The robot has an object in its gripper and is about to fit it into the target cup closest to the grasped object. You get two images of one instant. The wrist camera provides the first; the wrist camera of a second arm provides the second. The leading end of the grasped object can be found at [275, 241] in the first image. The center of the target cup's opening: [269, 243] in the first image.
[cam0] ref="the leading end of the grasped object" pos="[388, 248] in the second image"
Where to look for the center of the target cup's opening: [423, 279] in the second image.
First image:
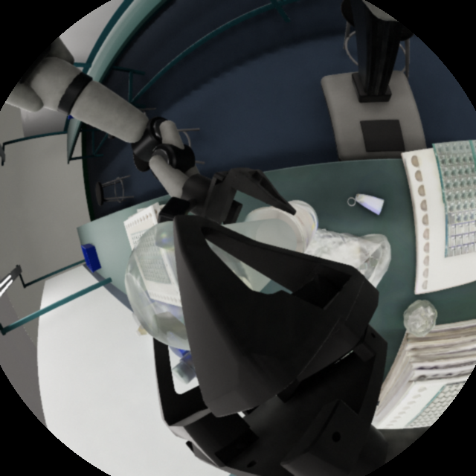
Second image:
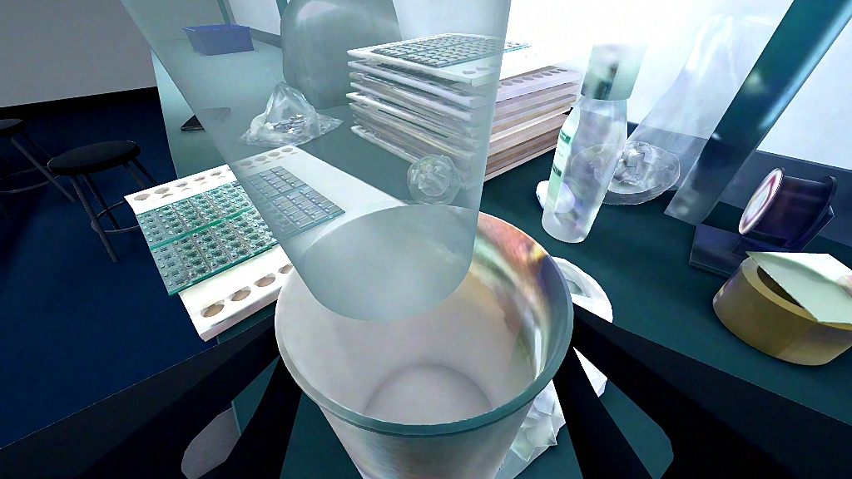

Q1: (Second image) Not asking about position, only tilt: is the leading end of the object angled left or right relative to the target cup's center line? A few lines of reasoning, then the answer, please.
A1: Leading end at [388, 248]
50 mm back along its center line: [353, 76]
If it were straight, that would be at [365, 70]
The difference has a component of 11.2 px left
At about 4.82 px/mm, that's 11.2 / 4.82 = 2.3 mm
Its back end leans asin(2.3 / 50) = 3° that way, so its leading end points right
Final answer: right
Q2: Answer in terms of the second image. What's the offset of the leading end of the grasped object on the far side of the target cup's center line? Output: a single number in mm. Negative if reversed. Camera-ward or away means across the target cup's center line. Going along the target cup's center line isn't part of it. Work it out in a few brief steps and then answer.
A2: The second image: leading end at [388, 248], target cup at [423, 279]
The first image: leading end at [275, 241], target cup at [269, 243]
Let g be the gap along the axis, d the offset away from the second image's camera, and s the offset to the right in the second image
s ≈ -10.1 mm
In the second image it looks 10.0 mm out along the axis: 0.7 g + 0.71 d + 0.05 s = 10.0
In the first image it looks -6.9 mm out along the axis: 0.51 g - 0.38 d + 0.77 s = -6.9
Solving: g = 7.3 mm, d = 7.6 mm
Final answer: 7.6
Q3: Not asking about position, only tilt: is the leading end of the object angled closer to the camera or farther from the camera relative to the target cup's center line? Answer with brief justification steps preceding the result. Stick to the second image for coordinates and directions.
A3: If it were straight, the object would be seen about 50° from end-on
It's seen about 46° from end-on
Its back end leans 50 - 46 = 4° closer to the camera, so its leading end points farther from the camera
Final answer: farther
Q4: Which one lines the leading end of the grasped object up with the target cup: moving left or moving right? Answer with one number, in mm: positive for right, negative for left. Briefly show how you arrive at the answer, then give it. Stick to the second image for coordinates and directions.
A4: Leading end at [388, 248], target cup at [423, 279]
Gap along the axis ≈ 7.3 mm
Pushed straight in, it lands at [390, 265]
Its miss has a component of 31.7 px left
Scale that way ≈ 3.14 px/mm
Offset = 31.7 / 3.14 = 10.1 mm
Final answer: 10.1
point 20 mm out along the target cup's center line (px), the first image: [261, 248]
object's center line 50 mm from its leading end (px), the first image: [251, 253]
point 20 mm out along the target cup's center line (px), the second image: [421, 227]
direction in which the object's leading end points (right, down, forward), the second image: [0.06, 0.73, 0.68]
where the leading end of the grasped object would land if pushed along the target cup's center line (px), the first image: [277, 239]
